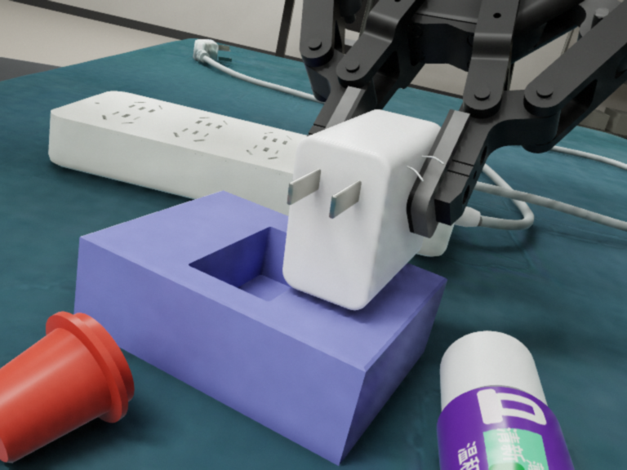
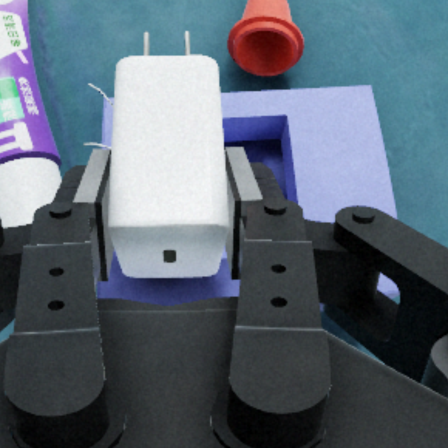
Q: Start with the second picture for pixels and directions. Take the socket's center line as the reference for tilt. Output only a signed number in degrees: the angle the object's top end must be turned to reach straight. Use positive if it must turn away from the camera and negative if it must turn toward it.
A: -4.7
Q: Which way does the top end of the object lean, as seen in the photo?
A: Right
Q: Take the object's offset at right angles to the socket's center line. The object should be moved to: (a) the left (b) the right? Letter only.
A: b
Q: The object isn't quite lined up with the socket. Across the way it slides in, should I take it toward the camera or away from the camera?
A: away
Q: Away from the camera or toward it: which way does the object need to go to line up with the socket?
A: away
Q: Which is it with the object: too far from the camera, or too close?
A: Too close to the camera, 9.8 mm.
